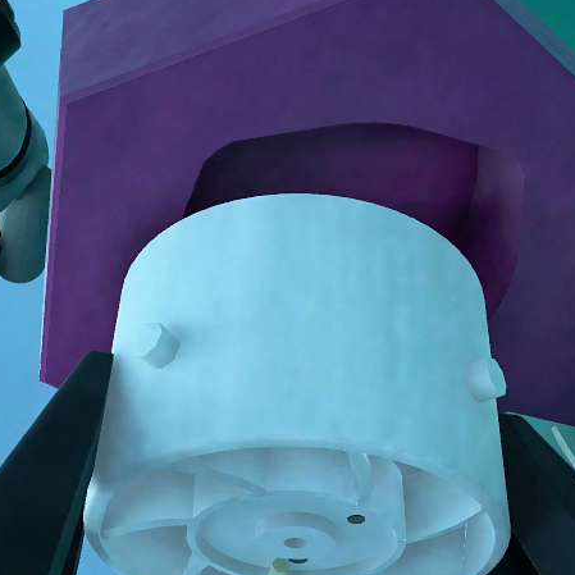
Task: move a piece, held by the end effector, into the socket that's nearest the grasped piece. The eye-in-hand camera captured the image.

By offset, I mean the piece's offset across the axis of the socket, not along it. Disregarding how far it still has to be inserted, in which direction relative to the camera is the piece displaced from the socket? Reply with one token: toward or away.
toward
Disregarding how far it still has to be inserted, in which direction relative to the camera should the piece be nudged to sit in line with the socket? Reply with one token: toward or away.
away
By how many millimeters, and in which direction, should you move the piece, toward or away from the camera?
1.7 mm away from the camera
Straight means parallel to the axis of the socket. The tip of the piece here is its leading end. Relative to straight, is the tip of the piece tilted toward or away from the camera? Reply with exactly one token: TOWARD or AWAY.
TOWARD
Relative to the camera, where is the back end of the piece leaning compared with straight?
Away from the camera
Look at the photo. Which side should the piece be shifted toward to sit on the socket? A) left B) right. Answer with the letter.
B
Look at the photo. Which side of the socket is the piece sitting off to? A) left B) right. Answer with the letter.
A
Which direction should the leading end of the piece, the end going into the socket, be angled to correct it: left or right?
left
